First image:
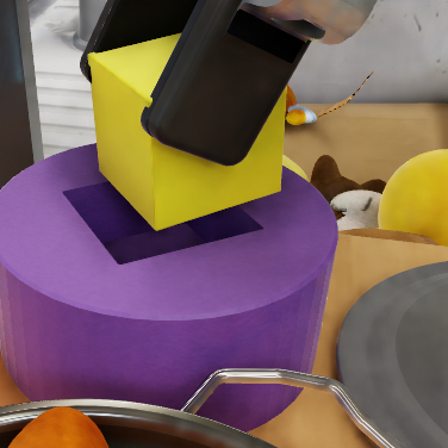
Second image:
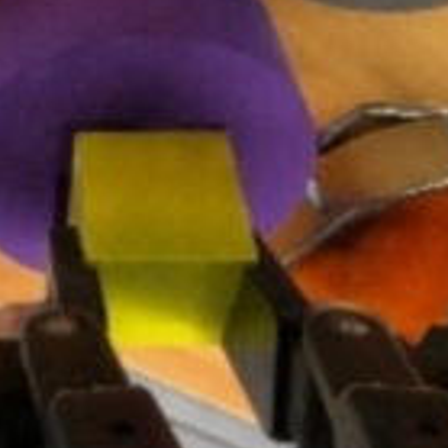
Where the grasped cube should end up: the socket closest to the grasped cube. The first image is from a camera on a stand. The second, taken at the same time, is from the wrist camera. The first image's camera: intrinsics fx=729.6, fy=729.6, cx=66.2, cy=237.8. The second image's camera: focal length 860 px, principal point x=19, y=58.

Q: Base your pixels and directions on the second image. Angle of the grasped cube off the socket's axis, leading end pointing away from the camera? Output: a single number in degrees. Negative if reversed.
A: -5

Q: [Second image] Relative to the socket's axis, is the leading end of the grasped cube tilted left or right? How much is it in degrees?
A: 1° right

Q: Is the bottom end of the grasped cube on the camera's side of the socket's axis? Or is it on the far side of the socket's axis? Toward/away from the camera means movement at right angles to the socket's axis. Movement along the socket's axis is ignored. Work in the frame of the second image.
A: Camera's side

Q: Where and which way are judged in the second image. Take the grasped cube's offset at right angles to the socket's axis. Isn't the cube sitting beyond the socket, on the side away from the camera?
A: No

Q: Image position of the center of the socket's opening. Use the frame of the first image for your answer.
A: x=157, y=209

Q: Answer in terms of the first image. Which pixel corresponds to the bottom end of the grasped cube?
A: x=185, y=180

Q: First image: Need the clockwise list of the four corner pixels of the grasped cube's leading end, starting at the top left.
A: x=98, y=170, x=211, y=137, x=281, y=191, x=155, y=232

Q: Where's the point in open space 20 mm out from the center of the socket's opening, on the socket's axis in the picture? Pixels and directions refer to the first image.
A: x=160, y=126

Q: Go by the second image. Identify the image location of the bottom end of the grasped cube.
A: x=142, y=179

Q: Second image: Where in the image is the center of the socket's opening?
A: x=134, y=179

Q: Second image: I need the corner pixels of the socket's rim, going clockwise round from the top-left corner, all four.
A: x=60, y=121, x=225, y=122, x=198, y=230, x=52, y=230

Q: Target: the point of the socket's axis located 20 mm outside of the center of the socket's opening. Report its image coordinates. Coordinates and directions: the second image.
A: x=146, y=255

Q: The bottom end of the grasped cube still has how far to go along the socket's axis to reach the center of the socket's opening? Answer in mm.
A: 6 mm

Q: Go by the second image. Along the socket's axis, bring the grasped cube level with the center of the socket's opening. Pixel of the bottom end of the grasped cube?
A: x=139, y=157

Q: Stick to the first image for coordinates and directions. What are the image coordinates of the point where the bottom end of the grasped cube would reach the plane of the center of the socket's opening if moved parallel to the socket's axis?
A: x=184, y=203
